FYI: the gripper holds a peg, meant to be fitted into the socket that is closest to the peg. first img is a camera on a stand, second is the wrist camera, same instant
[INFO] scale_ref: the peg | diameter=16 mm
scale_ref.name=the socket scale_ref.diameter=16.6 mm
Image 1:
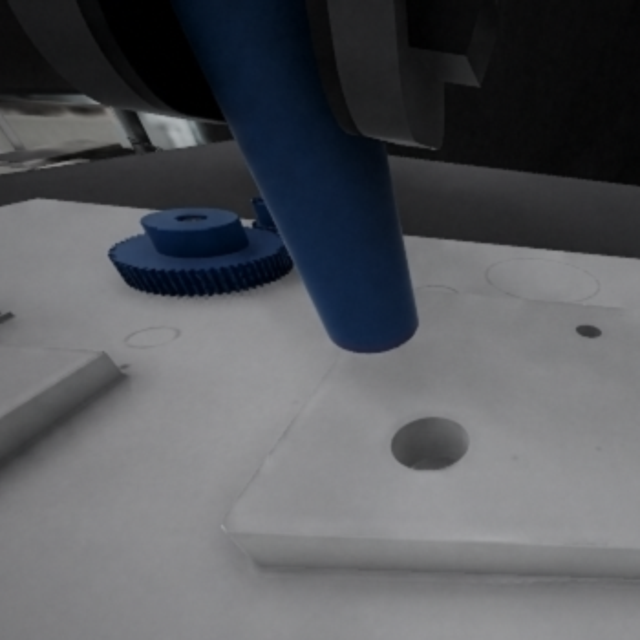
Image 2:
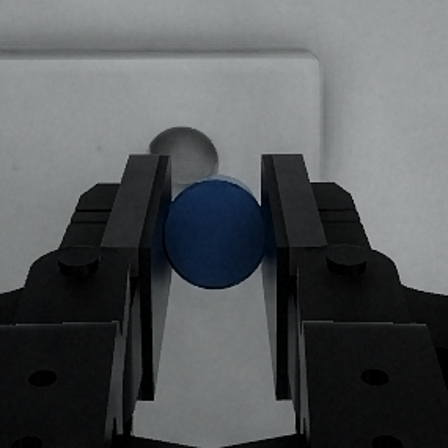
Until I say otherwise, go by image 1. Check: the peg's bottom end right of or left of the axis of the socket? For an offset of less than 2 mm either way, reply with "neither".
left
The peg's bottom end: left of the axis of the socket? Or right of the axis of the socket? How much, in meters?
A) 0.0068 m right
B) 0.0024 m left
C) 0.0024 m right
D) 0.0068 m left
D
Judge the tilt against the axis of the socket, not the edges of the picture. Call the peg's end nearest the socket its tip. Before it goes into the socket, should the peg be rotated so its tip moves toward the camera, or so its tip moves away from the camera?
It should be rotated so its tip moves toward the camera.
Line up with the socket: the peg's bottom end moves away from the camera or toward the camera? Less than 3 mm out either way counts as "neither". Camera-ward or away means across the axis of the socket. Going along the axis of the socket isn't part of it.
toward
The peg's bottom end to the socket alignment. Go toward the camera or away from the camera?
toward
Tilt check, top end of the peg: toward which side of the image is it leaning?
Left
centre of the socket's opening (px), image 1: (431, 441)
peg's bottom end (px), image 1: (374, 324)
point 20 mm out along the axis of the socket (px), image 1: (420, 364)
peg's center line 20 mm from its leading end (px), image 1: (336, 207)
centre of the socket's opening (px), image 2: (181, 163)
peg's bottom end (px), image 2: (219, 215)
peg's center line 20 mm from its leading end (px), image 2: (217, 221)
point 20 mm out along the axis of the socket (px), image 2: (176, 185)
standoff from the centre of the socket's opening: 0.0248 m
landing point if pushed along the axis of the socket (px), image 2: (220, 183)
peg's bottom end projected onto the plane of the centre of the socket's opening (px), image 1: (396, 424)
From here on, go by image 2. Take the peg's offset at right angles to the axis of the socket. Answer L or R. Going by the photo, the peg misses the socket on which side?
R
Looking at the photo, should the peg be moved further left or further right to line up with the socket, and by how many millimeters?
Further left, 8.9 mm
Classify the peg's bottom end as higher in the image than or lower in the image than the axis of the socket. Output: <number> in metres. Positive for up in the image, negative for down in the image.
-0.0047
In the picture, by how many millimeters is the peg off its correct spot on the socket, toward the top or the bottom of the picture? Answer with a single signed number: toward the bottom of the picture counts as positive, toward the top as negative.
+4.7 mm
